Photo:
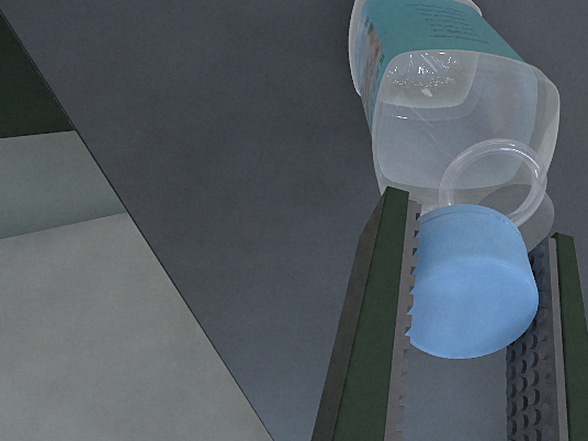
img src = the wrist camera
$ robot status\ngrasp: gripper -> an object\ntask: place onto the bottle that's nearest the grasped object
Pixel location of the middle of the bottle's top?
[494, 191]
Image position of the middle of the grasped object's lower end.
[459, 257]
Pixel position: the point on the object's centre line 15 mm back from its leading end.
[467, 301]
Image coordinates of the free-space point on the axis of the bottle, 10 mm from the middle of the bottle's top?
[504, 209]
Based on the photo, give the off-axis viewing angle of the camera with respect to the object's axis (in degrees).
40.6 deg
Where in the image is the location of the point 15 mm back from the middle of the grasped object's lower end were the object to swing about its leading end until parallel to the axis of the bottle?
[475, 298]
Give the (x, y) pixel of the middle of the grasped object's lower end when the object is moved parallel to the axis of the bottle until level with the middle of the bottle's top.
[431, 185]
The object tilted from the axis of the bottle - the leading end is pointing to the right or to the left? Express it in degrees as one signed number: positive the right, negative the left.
7.2
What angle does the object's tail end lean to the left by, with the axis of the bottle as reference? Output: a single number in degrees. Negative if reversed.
7.2
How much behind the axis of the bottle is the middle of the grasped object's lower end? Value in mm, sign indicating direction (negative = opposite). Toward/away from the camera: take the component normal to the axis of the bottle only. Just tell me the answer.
-11.0
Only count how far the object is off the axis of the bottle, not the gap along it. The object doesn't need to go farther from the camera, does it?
Yes, it does.
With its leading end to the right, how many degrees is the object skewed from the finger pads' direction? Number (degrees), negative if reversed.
0.1
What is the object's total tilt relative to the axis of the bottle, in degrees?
7.3 deg
